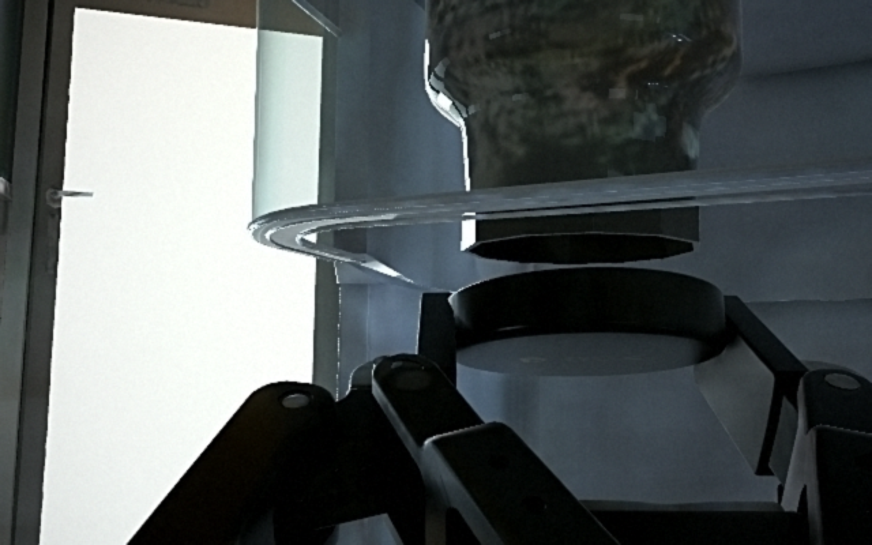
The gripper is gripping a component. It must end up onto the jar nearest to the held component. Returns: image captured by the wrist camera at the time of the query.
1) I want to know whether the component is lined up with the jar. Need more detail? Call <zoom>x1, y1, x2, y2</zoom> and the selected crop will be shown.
<zoom>390, 130, 790, 530</zoom>
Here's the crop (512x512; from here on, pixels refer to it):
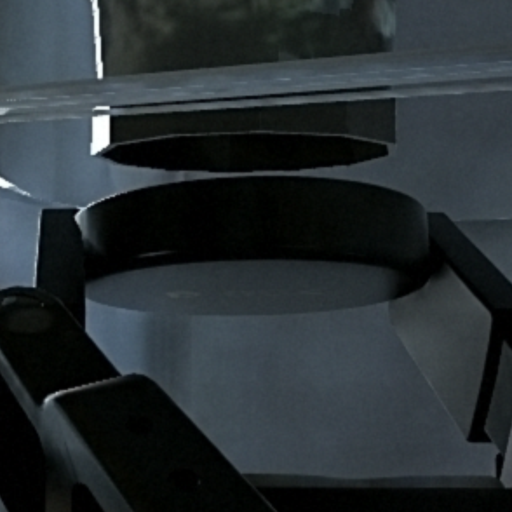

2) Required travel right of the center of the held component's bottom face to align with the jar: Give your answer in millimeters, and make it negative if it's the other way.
0

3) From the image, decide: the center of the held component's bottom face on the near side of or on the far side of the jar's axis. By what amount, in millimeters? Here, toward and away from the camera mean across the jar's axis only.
Unclear from this view: somewhere between 10 mm to the near side and 0 mm. I'd look again from closer, or from another side.

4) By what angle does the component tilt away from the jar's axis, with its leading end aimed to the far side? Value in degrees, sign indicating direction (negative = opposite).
+10

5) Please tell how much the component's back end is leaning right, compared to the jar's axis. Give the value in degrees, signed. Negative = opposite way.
+2
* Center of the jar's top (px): (242, 156)
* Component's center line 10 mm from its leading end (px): (245, 281)
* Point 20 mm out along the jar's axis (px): (242, 271)
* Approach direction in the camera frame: [0.02, -0.99, 0.10]
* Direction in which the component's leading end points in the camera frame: [0.01, -0.96, 0.28]
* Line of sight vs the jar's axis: 82°
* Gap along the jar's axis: 12 mm
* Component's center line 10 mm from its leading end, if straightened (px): (242, 281)
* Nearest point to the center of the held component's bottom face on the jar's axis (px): (242, 224)
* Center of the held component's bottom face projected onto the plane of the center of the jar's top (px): (242, 154)
